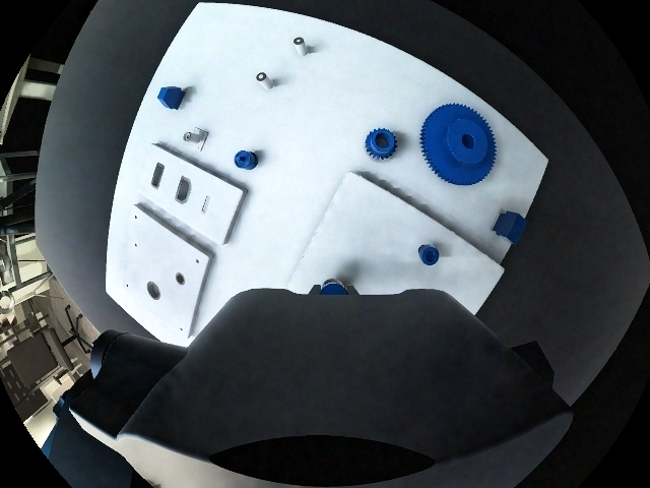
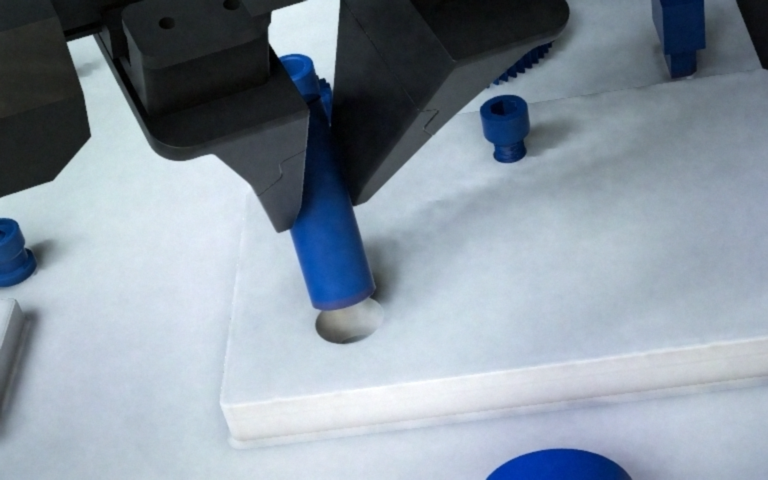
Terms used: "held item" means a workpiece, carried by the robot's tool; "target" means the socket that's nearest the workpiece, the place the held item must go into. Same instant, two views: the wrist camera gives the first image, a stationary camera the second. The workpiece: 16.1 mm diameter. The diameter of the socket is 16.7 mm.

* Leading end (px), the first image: [332, 293]
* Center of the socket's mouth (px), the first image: [332, 289]
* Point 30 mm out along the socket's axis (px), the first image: [328, 308]
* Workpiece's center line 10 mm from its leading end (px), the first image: [332, 294]
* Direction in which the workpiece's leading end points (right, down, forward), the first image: [0.02, 0.15, 0.99]
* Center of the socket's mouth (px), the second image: [349, 319]
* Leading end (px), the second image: [344, 297]
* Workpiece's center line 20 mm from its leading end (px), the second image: [321, 221]
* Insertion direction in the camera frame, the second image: [0.18, 0.76, 0.63]
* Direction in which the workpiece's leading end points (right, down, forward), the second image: [0.26, 0.92, 0.28]
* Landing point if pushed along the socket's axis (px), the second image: [350, 319]
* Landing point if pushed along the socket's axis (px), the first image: [333, 289]
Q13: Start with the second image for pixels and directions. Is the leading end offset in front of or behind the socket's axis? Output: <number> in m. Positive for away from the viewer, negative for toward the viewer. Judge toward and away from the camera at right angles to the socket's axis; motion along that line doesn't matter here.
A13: -0.0002
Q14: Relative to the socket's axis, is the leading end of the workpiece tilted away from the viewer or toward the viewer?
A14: Toward
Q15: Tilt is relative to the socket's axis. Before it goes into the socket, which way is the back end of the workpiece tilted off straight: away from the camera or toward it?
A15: The back end is tilted 22.9° away from the camera.
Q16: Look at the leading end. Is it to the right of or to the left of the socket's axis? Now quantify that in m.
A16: 0.0002 m right
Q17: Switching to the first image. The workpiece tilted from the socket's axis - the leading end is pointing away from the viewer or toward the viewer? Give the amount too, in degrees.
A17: 22.9° away
